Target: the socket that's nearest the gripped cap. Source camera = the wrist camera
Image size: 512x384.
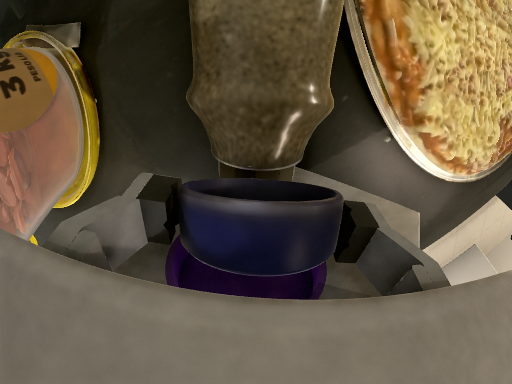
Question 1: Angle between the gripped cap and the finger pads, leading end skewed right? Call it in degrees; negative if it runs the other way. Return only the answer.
+5

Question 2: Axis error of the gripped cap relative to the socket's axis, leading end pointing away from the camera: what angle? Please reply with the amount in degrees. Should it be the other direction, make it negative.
-24

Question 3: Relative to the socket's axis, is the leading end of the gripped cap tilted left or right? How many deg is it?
1° left

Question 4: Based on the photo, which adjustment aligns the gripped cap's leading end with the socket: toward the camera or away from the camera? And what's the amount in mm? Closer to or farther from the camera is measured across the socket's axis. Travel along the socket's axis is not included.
1 mm away
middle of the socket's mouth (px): (246, 257)
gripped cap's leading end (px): (258, 240)
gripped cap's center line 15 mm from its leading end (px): (260, 200)
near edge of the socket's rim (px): (241, 326)
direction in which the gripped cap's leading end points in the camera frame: [-0.05, 0.99, 0.15]
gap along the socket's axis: 11 mm
